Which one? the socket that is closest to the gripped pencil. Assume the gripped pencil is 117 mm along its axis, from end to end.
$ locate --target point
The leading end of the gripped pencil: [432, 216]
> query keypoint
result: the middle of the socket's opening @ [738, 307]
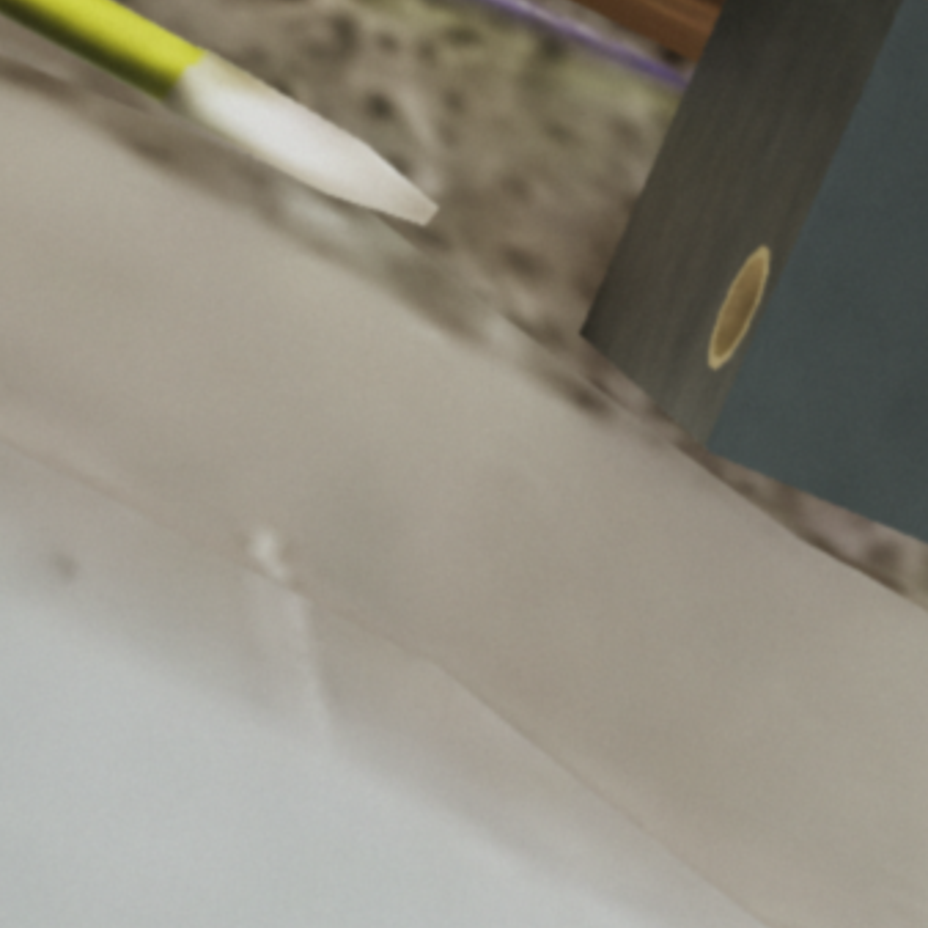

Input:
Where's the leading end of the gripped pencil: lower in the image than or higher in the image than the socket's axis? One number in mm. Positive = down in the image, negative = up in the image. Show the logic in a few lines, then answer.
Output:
Leading end at [432, 216], socket at [738, 307]
Gap along the axis ≈ 26.8 mm
Pushed straight in, it lands at [715, 336]
Its miss has a component of 36.0 px down in the image
Scale that way ≈ 11.72 px/mm
Offset = 36.0 / 11.72 = 3.1 mm
So: 3.1

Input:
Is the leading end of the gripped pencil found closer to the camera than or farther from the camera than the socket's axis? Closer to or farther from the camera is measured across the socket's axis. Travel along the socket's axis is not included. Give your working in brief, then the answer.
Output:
Leading end at [432, 216], socket at [738, 307]
Gap along the axis ≈ 26.8 mm
Pushed straight in, it lands at [715, 336]
Its miss has a component of 10.1 px farther from the camera
Scale that way ≈ 2.7 px/mm
Offset = 10.1 / 2.7 = 3.7 mm
So: farther

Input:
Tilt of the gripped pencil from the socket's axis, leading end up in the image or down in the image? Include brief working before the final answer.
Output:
Leading end at [432, 216]
30 mm back along its center line: [120, 43]
If it were straight, that would be at [106, 77]
The difference has a component of 37.2 px up in the image
At about 11.99 px/mm, that's 37.2 / 11.99 = 3.1 mm
Its tail end leans asin(3.1 / 30) = 6° that way, so its leading end points down in the image
So: down

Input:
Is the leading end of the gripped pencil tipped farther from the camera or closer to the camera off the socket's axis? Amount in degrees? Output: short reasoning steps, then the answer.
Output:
If it were straight, the gripped pencil would be seen about 80° from end-on
It's seen about 84° from end-on
Its tail end leans 84 - 80 = 4° farther from the camera, so its leading end points closer to the camera
So: 4° closer
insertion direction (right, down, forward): [0.90, 0.36, 0.24]
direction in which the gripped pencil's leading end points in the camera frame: [0.87, 0.47, 0.17]
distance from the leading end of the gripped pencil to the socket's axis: 4.9 mm
